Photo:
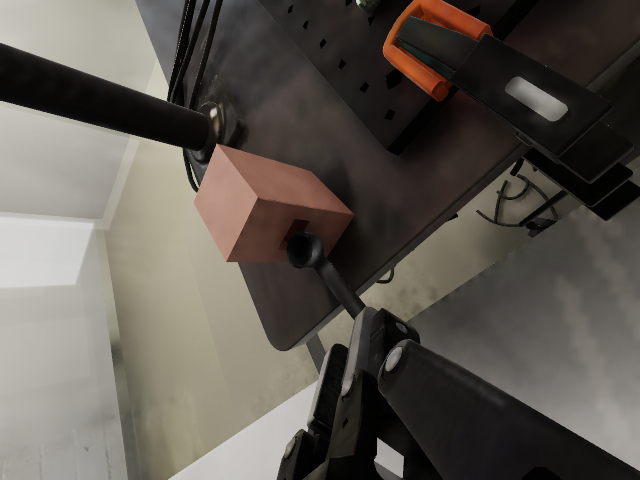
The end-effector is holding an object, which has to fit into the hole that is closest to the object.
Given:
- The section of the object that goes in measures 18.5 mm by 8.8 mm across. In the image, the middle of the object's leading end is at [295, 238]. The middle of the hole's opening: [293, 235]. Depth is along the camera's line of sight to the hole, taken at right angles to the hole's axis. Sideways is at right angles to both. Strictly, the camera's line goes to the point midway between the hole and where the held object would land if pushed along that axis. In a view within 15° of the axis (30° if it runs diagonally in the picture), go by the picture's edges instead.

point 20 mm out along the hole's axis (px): [313, 261]
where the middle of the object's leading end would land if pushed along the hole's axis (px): [294, 237]
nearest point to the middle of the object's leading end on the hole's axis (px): [294, 236]
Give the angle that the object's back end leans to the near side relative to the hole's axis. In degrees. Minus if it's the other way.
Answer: 0
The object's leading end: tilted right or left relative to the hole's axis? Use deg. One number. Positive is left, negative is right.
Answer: 1
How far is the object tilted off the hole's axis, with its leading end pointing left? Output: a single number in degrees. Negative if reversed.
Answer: 1
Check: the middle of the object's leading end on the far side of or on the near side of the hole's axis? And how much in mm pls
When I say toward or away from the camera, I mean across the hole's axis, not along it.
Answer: far side, 1.8 mm
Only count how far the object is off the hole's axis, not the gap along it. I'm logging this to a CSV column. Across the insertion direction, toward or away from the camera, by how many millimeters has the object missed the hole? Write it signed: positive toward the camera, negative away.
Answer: -1.8
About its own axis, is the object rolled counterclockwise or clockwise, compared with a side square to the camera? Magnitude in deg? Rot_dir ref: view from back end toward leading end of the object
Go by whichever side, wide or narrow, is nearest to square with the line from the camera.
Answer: counterclockwise, 30 degrees
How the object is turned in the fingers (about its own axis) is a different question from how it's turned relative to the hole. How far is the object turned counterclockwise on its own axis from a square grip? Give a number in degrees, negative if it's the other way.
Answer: -1
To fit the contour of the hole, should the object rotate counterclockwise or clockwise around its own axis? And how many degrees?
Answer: counterclockwise, 3 degrees
